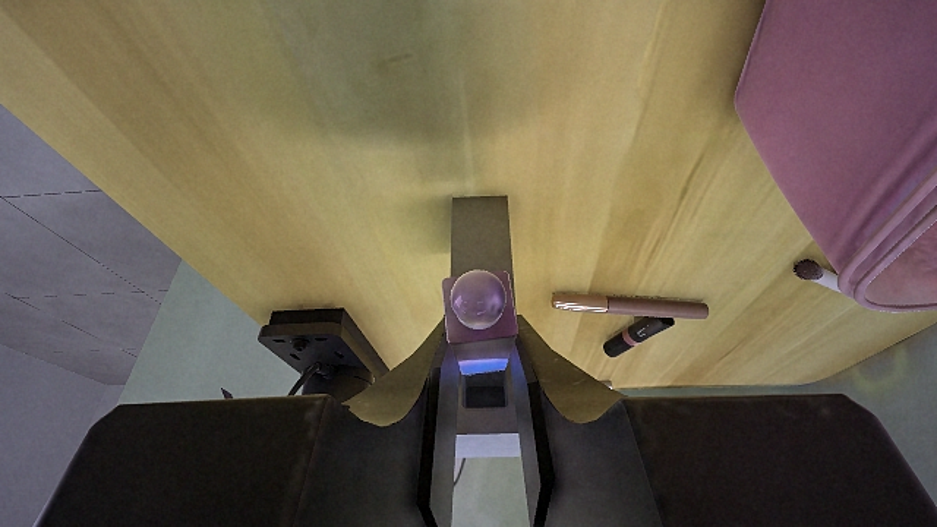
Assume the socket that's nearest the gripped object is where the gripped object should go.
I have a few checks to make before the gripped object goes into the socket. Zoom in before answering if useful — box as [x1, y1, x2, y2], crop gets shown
[320, 180, 580, 440]
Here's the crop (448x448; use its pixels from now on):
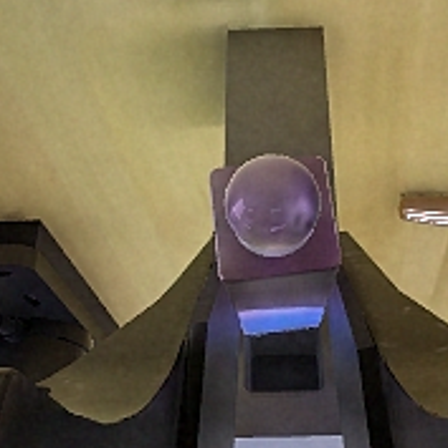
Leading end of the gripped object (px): (277, 292)
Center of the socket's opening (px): (283, 351)
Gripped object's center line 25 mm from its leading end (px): (276, 271)
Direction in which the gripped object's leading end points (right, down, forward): [0.04, 0.36, 0.93]
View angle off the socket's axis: 17°
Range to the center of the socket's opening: 18.8 cm
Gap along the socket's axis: 12 mm
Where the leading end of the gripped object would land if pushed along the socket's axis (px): (278, 310)
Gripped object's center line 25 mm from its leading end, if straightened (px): (274, 248)
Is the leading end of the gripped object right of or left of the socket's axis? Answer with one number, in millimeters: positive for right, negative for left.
-1
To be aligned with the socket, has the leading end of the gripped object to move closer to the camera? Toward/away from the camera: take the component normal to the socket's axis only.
Yes
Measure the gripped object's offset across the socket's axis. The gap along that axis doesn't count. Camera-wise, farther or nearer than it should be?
Farther
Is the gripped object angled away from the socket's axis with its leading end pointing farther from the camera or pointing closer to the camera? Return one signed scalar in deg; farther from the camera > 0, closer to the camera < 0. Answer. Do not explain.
12
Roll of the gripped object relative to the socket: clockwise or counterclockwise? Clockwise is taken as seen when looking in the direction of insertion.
Counterclockwise
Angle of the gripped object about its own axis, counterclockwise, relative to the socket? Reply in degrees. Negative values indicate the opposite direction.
6
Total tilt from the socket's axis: 12°
